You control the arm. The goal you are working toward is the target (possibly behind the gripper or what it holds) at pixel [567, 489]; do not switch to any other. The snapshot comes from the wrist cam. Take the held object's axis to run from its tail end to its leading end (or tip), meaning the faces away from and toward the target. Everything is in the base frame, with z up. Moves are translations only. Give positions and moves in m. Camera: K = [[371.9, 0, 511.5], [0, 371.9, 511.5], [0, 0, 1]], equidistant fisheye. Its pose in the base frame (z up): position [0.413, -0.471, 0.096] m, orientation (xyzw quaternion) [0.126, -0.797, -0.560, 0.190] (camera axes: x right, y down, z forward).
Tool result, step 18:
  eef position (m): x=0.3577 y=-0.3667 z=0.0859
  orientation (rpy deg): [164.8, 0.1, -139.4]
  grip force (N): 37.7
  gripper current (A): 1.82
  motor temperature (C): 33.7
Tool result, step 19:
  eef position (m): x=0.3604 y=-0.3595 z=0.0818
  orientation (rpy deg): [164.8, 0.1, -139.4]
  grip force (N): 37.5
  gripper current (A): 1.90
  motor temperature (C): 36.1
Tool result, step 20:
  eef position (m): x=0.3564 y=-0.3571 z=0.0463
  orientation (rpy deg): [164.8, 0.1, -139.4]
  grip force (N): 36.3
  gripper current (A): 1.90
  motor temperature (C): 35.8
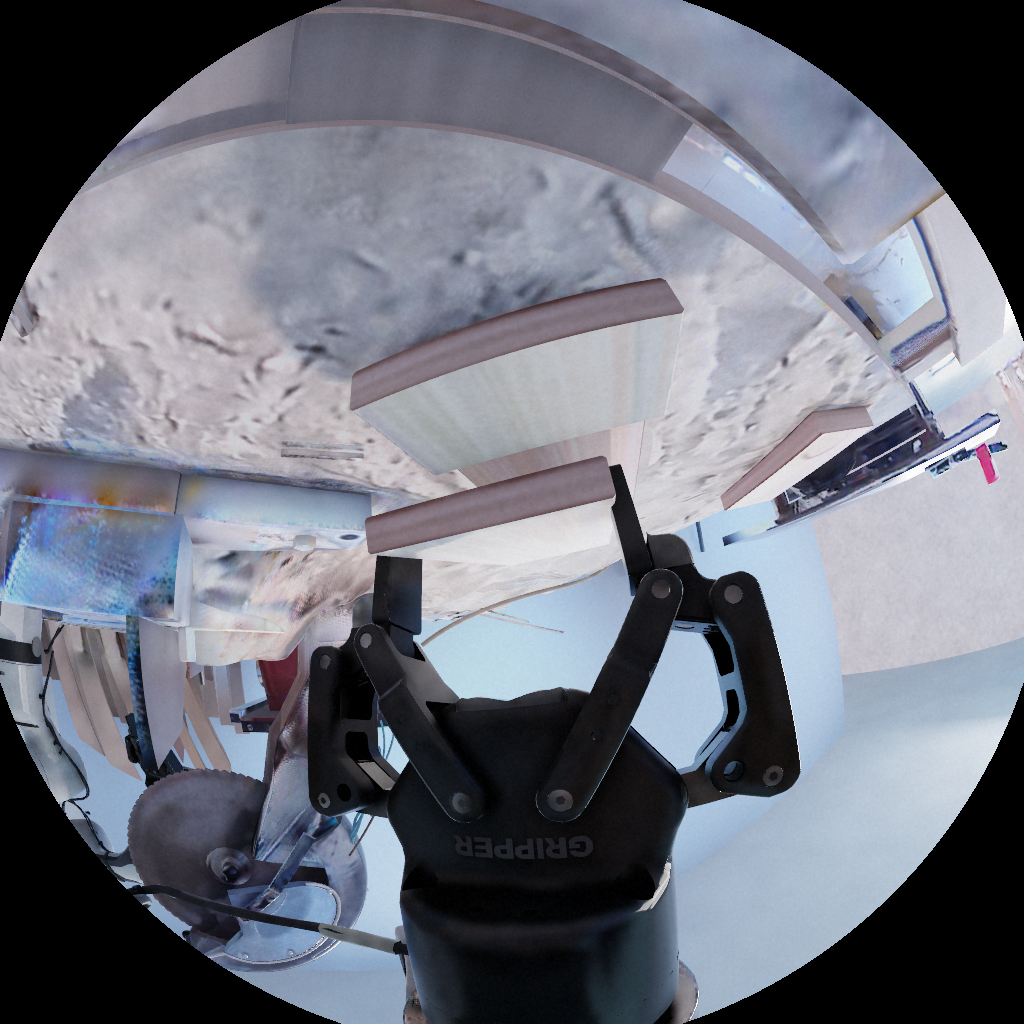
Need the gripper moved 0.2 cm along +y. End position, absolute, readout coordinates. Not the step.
x=0.3564 y=-0.3551 z=0.0463
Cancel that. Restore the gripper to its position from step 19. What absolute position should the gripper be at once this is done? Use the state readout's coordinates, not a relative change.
x=0.3604 y=-0.3595 z=0.0818
